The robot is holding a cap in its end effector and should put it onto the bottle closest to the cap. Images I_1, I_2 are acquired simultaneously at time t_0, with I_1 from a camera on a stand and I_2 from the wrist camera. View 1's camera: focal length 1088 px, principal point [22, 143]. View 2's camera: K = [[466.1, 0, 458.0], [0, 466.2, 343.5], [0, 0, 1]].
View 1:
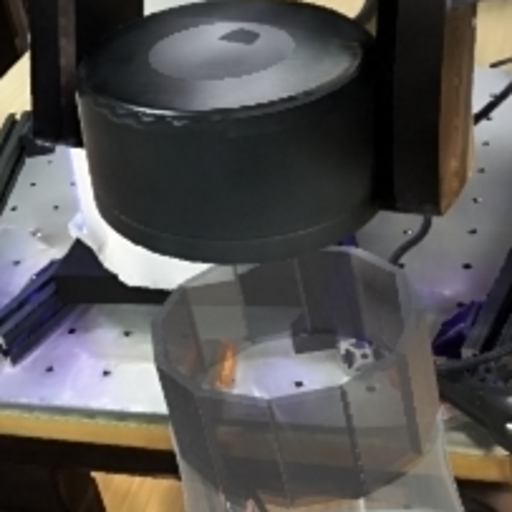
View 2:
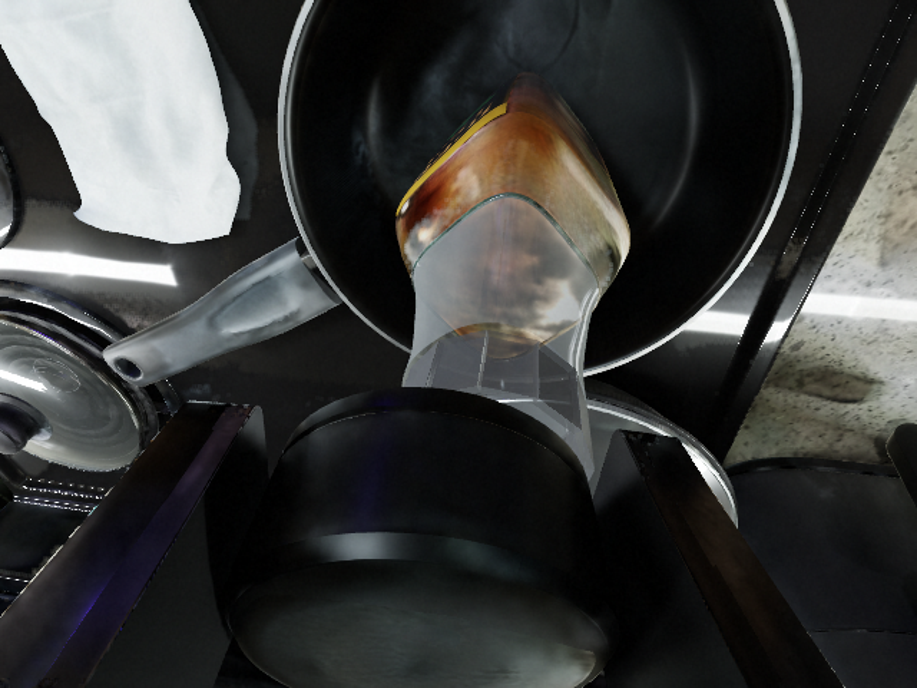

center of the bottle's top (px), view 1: [281, 315]
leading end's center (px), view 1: [236, 184]
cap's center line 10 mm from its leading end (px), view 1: [230, 117]
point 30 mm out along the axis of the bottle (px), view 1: [235, 107]
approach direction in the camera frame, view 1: [0.27, 0.88, 0.39]
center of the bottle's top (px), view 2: [486, 465]
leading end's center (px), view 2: [437, 491]
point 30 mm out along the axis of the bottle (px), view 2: [462, 670]
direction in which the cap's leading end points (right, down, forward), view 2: [0.03, -0.58, 0.81]
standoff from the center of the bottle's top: 13.8 mm
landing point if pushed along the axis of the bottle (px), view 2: [452, 417]
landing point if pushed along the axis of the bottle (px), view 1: [256, 269]
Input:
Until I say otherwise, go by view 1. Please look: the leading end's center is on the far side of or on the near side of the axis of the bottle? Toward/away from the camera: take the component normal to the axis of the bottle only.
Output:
far side
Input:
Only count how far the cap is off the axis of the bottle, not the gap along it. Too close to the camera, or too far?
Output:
Too far.
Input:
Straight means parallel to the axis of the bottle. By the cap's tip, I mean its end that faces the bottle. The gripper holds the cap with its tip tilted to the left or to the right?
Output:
The tip is tilted to the left.
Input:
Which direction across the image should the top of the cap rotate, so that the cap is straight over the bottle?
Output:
Left
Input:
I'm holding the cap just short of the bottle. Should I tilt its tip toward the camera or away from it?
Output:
Toward the camera.
